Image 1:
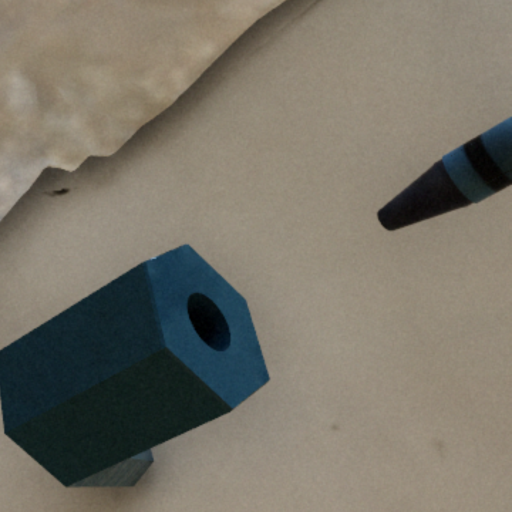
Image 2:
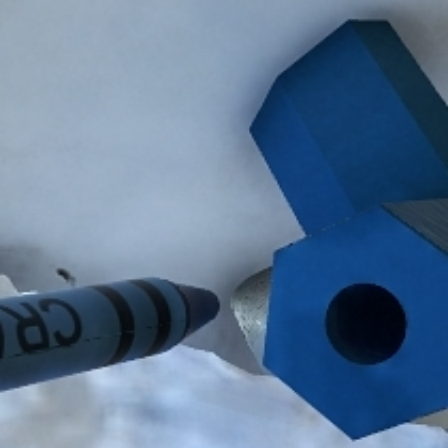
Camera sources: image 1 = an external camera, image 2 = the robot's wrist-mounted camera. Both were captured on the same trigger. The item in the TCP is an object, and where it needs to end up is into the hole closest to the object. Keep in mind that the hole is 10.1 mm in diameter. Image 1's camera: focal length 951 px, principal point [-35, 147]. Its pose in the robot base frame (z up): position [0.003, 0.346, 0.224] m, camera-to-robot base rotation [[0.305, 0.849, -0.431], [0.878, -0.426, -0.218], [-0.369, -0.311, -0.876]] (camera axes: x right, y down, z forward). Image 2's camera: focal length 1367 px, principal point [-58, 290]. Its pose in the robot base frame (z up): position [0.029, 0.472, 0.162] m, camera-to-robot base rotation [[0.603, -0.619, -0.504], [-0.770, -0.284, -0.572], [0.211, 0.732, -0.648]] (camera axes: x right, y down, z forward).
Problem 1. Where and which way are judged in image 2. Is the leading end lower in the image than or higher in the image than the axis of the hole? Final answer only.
higher
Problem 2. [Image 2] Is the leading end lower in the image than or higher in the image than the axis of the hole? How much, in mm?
higher, 6.2 mm
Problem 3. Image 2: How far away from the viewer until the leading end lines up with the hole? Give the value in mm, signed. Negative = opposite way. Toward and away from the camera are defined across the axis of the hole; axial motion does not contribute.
-5.8
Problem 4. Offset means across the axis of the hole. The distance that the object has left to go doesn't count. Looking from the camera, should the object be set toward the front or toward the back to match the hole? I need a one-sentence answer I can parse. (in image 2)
It should be set toward the front.
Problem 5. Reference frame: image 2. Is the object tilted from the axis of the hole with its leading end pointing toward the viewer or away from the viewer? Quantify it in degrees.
toward, 1°
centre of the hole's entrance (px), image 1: [209, 321]
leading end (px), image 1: [383, 222]
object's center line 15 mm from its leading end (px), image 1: [476, 169]
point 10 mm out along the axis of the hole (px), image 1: [259, 294]
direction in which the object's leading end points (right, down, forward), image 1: [-0.62, 0.53, 0.58]
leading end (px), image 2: [206, 305]
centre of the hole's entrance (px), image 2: [365, 324]
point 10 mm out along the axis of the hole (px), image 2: [335, 332]
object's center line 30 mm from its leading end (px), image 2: [57, 333]
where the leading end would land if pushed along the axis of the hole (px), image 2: [308, 285]
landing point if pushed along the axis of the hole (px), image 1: [229, 305]
